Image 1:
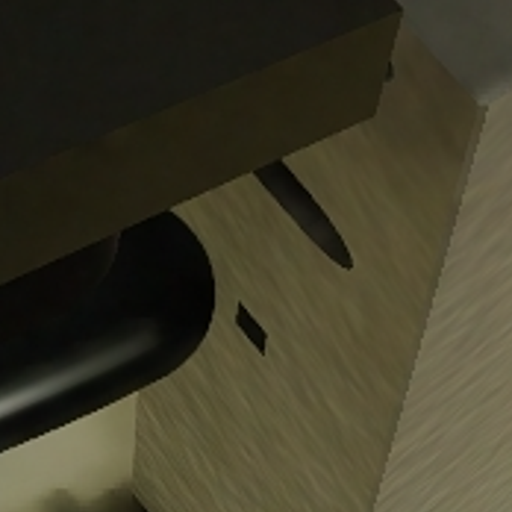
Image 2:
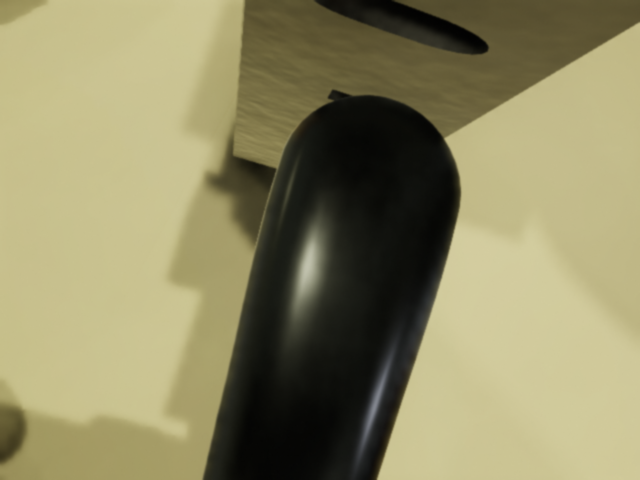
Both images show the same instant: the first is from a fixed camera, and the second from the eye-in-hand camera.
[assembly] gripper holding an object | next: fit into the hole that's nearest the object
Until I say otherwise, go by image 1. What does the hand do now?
Tilt the object's tail end 3 deg toward the bottom of the picture and 4 deg to the far side, pivoting on its leading end. Move the object 0.12 cm toward the top of the picture and 0.16 cm to the far side. Then slide it straight in.
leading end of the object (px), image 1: (194, 234)
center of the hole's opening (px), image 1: (273, 174)
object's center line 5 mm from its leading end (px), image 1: (146, 258)
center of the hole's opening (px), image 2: (397, 19)
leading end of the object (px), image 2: (393, 100)
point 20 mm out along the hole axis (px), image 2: (355, 180)
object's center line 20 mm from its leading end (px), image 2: (351, 266)
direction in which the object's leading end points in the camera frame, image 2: [0.25, -0.95, 0.19]
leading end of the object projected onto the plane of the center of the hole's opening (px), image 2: (413, 20)
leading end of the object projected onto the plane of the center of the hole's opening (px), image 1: (285, 182)
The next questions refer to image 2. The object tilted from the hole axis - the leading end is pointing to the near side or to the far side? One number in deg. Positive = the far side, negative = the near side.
5
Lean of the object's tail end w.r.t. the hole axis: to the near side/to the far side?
near side
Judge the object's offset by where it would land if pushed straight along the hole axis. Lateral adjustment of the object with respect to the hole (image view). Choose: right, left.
Left
